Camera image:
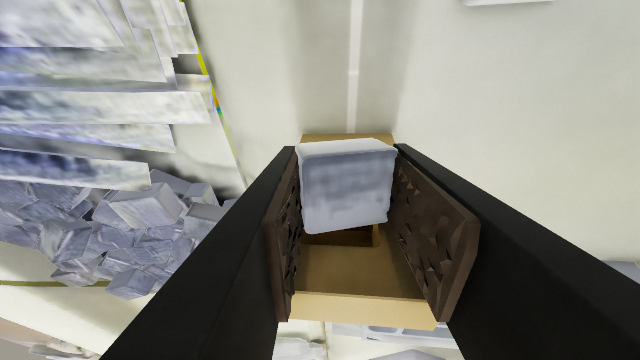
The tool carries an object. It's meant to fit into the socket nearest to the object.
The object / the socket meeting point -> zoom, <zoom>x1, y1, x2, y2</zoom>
<zoom>250, 70, 480, 300</zoom>
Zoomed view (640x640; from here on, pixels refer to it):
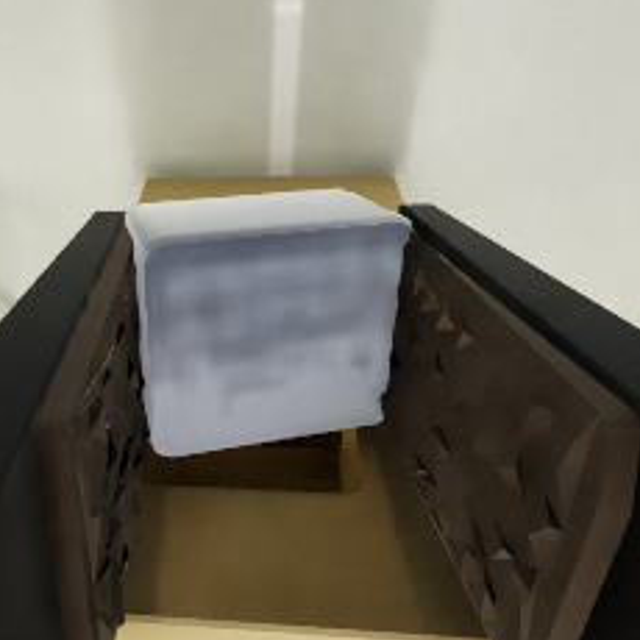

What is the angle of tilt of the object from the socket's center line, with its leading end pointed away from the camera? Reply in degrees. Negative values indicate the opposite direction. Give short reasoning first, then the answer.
If it were straight, the object would be seen about 41° from end-on
It's seen about 57° from end-on
Its rear end leans 57 - 41 = 16° away from the camera, so its leading end points toward the camera
Answer: -16

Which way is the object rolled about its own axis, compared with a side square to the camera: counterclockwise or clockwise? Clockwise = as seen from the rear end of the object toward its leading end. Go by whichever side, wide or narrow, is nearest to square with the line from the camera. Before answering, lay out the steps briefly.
Across its leading end, its midline runs from (145, 424) to (361, 391)
Square to the camera, that would run from (145, 403) to (373, 412)
So it's rolled about 19° counterclockwise
Answer: Counterclockwise

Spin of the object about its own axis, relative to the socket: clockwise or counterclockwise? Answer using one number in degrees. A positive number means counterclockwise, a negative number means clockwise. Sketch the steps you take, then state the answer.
Across its leading end, its midline runs from (145, 424) to (361, 391)
Matched to the socket, that would run from (145, 403) to (373, 411)
So it's rolled about 19° counterclockwise
Answer: +19

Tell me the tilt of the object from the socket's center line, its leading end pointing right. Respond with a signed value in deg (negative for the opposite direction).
0

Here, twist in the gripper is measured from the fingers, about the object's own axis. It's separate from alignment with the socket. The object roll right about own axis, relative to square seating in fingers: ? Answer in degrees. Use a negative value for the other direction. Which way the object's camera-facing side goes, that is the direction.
+14
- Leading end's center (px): (257, 407)
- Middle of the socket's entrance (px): (233, 428)
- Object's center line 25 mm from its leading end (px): (261, 230)
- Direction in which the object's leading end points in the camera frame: [0.03, 0.92, 0.40]
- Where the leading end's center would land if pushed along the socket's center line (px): (257, 429)
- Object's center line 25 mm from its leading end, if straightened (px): (260, 255)
